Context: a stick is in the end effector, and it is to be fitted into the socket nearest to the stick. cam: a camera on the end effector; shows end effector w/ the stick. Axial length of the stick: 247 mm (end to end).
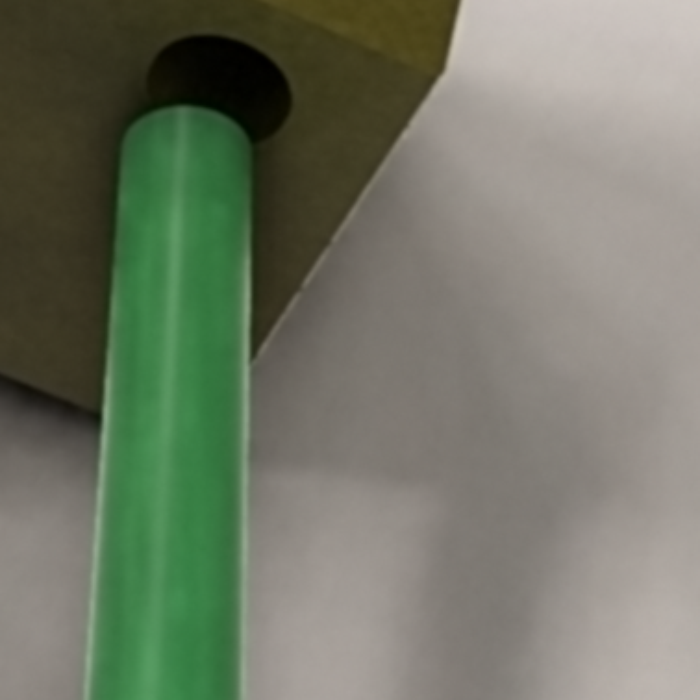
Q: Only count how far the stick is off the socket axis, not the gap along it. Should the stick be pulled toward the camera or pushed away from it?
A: pulled

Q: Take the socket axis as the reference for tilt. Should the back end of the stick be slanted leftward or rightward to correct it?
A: It should be slanted leftward.

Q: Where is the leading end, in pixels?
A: x=186, y=151

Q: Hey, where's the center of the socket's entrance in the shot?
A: x=218, y=91

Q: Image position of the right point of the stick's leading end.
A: x=250, y=162

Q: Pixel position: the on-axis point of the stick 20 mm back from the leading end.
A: x=174, y=412

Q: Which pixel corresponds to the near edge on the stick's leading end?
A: x=200, y=107

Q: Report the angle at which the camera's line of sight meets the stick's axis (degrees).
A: 47 degrees

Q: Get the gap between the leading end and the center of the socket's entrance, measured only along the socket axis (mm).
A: 1 mm

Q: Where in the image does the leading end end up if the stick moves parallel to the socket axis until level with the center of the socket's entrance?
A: x=190, y=140
